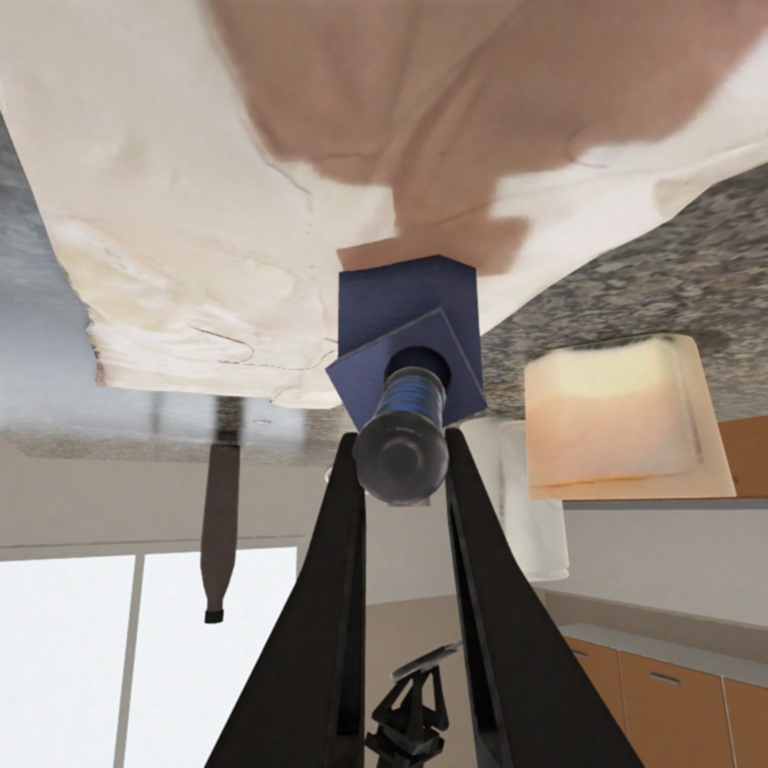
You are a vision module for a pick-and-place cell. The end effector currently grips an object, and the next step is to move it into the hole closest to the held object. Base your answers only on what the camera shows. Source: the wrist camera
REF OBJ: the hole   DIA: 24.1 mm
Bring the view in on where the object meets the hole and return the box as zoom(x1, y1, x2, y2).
zoom(320, 280, 510, 470)
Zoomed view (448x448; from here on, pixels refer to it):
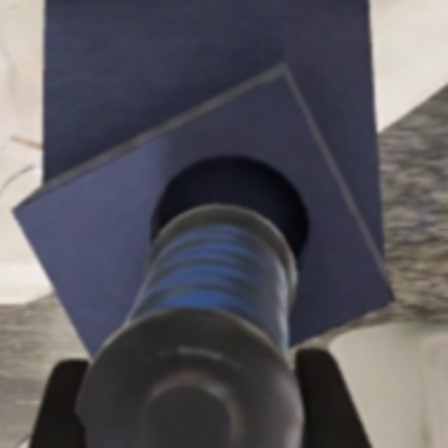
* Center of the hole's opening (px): (229, 234)
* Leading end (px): (220, 276)
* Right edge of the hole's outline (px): (310, 236)
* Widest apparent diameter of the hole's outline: 161 px
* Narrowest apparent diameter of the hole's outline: 156 px
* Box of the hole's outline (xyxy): [149, 154, 310, 311]
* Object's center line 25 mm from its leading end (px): (209, 326)
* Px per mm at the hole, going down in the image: 6.5

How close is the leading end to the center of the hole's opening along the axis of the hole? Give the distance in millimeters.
Hard to tell from nearly end-on: about 12 to 31 mm. A look from the side would settle it.
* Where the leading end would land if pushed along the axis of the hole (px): (228, 248)
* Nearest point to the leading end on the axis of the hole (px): (222, 261)

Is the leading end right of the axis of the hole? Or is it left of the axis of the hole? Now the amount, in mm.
Left, 0.2 mm

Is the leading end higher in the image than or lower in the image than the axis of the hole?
Lower

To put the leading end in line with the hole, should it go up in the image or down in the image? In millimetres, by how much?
Up, 2.2 mm

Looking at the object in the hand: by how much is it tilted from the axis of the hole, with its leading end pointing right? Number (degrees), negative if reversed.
-1
